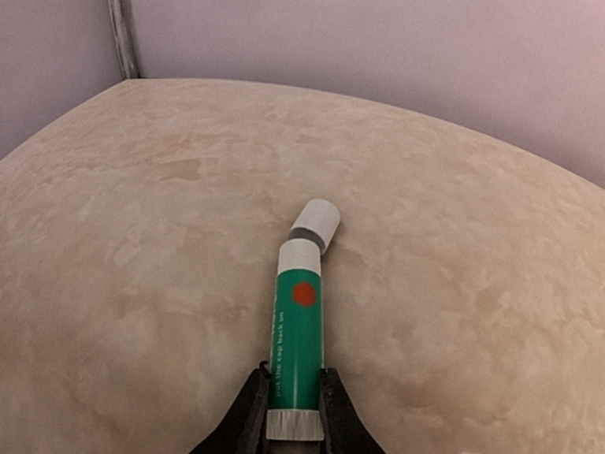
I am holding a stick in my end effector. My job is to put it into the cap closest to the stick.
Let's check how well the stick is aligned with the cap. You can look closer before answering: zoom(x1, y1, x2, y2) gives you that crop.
zoom(200, 190, 440, 430)
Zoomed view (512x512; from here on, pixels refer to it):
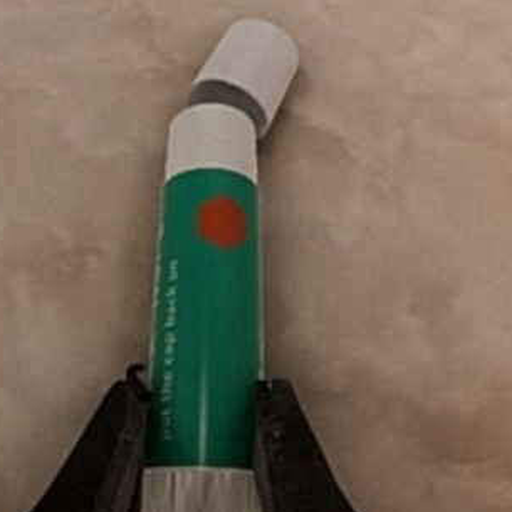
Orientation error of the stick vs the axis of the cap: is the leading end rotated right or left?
Left
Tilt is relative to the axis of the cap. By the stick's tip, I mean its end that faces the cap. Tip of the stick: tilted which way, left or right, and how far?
22° to the left
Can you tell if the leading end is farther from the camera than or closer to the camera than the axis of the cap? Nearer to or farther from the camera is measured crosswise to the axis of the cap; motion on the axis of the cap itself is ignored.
Closer
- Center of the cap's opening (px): [227, 111]
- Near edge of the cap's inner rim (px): [240, 88]
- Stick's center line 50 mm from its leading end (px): [206, 363]
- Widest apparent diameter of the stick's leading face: 84 px
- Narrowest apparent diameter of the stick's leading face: 51 px
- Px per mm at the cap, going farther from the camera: 2.8
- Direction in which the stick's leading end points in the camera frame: [0.01, -0.74, 0.67]
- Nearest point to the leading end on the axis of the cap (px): [213, 135]
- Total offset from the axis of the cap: 2 mm
